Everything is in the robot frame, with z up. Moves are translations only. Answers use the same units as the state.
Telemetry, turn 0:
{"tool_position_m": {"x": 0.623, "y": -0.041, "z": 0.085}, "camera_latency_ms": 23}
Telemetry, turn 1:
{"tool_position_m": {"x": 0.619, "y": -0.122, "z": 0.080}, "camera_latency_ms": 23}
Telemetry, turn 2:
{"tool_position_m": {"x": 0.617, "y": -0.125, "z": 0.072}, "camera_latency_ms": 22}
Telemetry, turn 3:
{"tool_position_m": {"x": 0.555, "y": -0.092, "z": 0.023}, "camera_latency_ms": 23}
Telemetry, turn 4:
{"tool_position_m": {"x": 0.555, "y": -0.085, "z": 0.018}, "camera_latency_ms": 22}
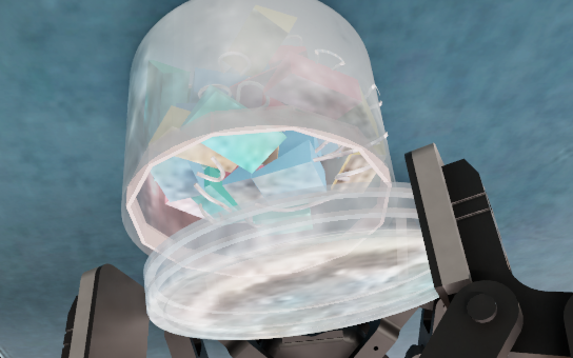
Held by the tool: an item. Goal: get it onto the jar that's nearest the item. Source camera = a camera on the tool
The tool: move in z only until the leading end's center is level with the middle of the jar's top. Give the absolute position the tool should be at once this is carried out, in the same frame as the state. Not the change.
{"x": 0.555, "y": -0.085, "z": -0.011}
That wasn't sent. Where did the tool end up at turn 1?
{"x": 0.619, "y": -0.122, "z": 0.080}
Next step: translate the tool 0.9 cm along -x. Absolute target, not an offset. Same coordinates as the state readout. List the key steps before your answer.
Now at {"x": 0.555, "y": -0.085, "z": 0.018}
Move by {"x": -0.009, "y": 0.000, "z": 0.000}
x: 0.555 - 0.009 = 0.546
y: -0.085 + 0.000 = -0.085
z: 0.018 + 0.000 = 0.018
Final answer: {"x": 0.546, "y": -0.085, "z": 0.018}
